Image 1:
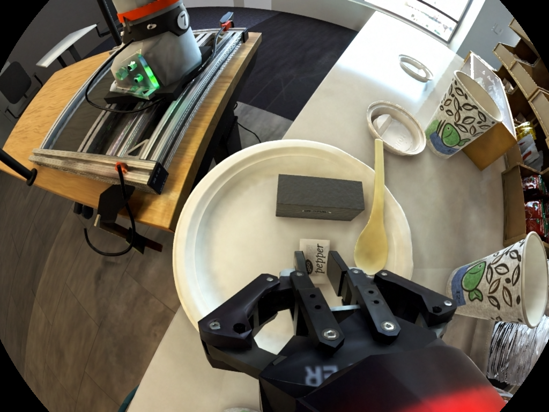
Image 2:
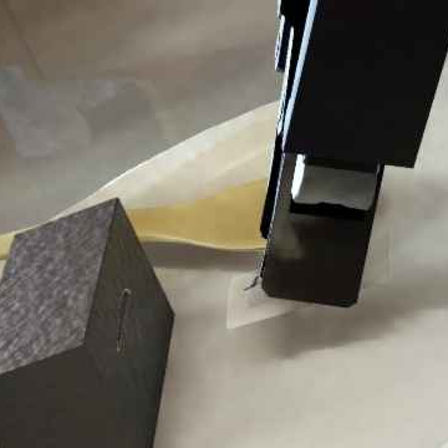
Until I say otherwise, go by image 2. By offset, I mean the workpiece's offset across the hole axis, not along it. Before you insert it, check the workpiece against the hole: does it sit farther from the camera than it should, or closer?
Farther
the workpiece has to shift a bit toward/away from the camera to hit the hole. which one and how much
toward, 4.0 mm
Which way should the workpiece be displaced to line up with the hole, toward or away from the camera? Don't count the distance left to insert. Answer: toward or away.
toward
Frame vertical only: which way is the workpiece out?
Toward the bottom
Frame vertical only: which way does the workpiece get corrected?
Toward the top
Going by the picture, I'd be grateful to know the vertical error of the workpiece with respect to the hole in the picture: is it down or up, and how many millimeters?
Down, 5.0 mm
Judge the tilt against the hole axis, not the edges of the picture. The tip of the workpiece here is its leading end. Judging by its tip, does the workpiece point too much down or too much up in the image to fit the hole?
up
